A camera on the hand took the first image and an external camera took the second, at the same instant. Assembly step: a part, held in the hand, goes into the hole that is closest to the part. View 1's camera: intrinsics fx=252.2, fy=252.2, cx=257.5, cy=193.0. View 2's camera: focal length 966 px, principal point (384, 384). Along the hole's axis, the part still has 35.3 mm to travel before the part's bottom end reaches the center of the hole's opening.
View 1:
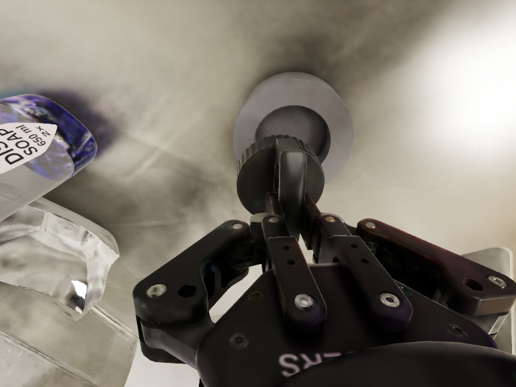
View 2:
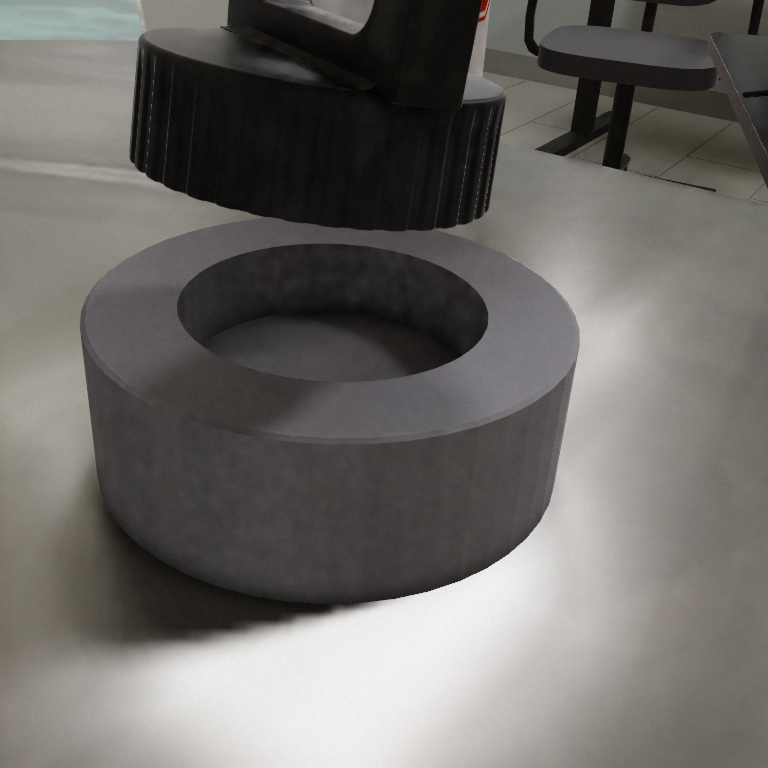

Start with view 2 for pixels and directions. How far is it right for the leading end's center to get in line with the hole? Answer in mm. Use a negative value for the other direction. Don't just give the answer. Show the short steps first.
Leading end at (312, 177), hole at (334, 303)
Gap along the axis ≈ 35.3 mm
Pushed straight in, it lands at (309, 338)
Its miss has a component of 23.7 px left
Scale that way ≈ 4.54 px/mm
Offset = 23.7 / 4.54 = 5.2 mm
Answer: 5.2
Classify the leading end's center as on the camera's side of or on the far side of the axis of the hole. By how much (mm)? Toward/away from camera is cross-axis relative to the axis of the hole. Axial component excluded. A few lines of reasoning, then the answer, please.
View 2: leading end at (312, 177), hole at (334, 303)
View 1: leading end at (277, 174), hole at (291, 144)
Let g be the gap along the axis, d the offset away from view 2's camera, and s the offset to the right in view 2
s ≈ -5.2 mm
In view 2 it looks 24.2 mm out along the axis: 0.9 g + 0.44 d + 0.01 s = 24.2
In view 1 it looks 23.3 mm out along the axis: 0.38 g - 0.75 d + 0.54 s = 23.3
Solving: g = 35.2 mm, d = -17.0 mm
Answer: camera's side, 17.0 mm
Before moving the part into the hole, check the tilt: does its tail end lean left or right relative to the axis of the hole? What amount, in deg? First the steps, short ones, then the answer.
Leading end at (312, 177)
30 mm back along its center line: (333, 15)
If it were straight, that would be at (315, 15)
The difference has a component of 17.2 px right
At about 5.57 px/mm, that's 17.2 / 5.57 = 3.1 mm
Its tail end leans asin(3.1 / 30) = 6° that way, so its leading end points left
Answer: right, 6 degrees
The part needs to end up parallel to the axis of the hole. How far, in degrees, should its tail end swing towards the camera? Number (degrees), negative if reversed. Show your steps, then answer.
If it were straight, the part would be seen about 71° from end-on
It's seen about 77° from end-on
Its tail end leans 77 - 71 = 6° away from the camera, so its leading end points towards the camera
Answer: 6
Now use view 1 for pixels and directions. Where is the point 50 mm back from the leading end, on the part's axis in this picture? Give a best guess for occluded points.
(286, 208)
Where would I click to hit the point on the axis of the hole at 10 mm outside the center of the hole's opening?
(292, 148)
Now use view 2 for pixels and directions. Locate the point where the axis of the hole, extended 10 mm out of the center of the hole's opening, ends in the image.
(335, 263)
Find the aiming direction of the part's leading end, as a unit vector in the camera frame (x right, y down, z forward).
[-0.15, 0.90, 0.42]
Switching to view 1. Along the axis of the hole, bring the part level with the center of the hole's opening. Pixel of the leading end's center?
(277, 156)
